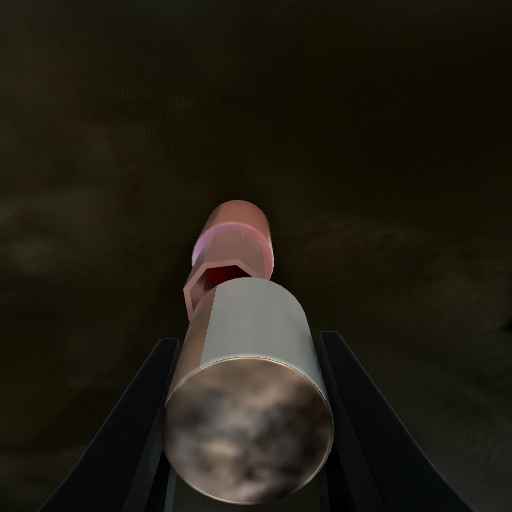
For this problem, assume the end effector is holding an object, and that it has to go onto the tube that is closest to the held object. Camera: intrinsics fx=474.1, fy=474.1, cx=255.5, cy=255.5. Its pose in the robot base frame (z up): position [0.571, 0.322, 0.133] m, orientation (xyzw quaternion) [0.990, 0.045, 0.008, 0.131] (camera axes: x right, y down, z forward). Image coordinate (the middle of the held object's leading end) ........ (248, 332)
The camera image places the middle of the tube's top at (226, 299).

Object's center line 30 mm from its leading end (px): (247, 412)
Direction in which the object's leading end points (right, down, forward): [-0.01, -0.27, 0.96]
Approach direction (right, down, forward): [0.00, -0.26, 0.97]
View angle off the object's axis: 25°
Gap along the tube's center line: 9.2 mm
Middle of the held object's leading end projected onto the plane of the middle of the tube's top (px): (249, 316)
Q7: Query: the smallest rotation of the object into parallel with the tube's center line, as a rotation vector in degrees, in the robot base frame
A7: [-1, 0, 0]
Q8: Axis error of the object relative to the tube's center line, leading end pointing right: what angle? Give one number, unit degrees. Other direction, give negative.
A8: 0
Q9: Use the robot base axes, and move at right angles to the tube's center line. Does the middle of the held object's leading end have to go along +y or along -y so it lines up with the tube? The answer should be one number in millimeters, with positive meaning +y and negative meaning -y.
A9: 3.6
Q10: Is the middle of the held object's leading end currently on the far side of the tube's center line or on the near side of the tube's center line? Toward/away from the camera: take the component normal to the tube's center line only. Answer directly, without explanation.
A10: Far side
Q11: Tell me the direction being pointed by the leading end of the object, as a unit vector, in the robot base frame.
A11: [0.00, 0.01, -1.00]
